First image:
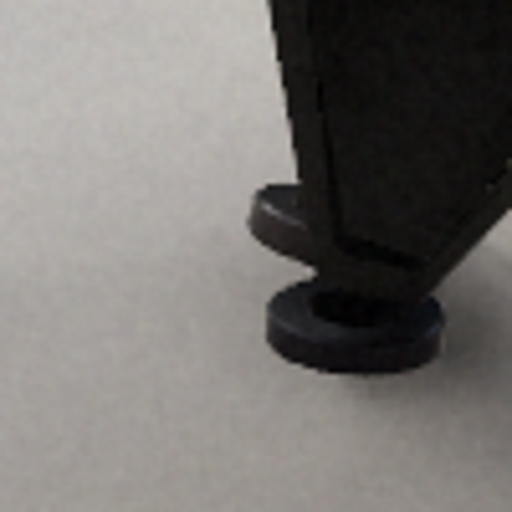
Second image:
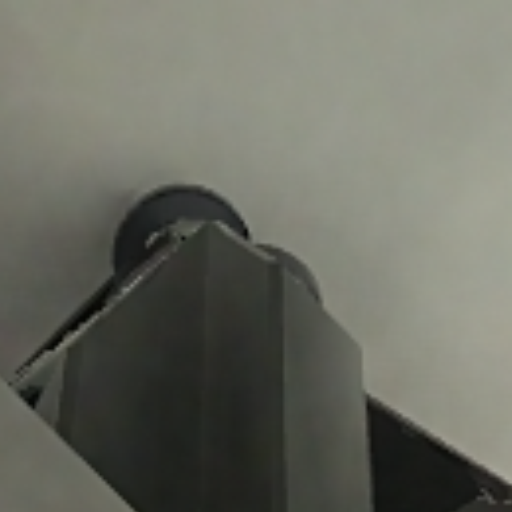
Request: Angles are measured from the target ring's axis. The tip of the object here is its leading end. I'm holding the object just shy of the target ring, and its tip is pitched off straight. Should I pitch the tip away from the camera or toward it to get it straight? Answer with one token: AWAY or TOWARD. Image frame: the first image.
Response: AWAY
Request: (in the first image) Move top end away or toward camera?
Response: toward
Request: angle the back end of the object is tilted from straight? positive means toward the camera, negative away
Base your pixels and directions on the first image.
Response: -7°
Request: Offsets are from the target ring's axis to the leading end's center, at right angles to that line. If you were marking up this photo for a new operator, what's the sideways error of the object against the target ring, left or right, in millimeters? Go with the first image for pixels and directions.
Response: Left, 1.7 mm
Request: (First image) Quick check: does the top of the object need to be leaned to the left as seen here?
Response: Yes.
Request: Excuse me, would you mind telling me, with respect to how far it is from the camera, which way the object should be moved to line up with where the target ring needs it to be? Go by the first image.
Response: Nearer the camera
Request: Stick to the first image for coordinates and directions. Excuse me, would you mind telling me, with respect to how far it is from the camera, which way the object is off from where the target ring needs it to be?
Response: Too far from the camera
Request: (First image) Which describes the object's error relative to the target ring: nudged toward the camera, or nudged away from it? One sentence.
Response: It's nudged away from the camera.
